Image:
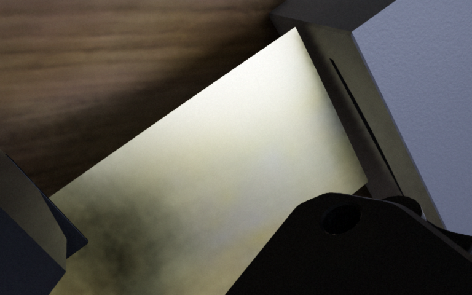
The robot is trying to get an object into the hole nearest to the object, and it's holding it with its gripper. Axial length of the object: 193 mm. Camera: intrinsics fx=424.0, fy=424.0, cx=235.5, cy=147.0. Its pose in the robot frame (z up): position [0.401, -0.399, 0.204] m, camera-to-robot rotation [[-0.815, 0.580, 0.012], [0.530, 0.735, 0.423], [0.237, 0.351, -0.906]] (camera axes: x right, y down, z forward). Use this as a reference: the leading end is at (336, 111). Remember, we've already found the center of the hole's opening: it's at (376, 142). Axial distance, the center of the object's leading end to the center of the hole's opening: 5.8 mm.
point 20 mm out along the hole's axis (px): (337, 170)
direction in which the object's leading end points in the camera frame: [0.80, -0.59, 0.15]
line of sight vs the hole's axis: 75°
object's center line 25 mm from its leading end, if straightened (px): (287, 145)
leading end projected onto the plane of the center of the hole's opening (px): (347, 103)

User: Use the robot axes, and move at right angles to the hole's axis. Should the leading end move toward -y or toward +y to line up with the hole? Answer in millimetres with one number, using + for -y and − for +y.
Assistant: -17.6

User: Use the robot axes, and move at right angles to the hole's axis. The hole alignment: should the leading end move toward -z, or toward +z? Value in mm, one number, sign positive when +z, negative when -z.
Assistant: 10.0

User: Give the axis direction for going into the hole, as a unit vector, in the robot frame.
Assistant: [-1.00, 0.00, 0.00]

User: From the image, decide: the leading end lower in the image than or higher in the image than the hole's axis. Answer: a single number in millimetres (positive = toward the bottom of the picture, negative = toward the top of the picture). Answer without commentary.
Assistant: -20.2

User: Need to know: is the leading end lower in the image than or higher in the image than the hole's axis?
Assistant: higher

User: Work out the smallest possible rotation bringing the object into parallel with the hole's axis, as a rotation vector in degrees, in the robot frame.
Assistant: [0, 9, 3]

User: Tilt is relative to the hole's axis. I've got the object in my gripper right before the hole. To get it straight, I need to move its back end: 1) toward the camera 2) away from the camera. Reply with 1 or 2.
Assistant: 2

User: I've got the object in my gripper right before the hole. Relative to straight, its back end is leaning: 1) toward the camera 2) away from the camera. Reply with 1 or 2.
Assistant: 1

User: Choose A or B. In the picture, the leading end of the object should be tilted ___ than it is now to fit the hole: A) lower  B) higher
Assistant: A
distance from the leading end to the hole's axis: 20.2 mm
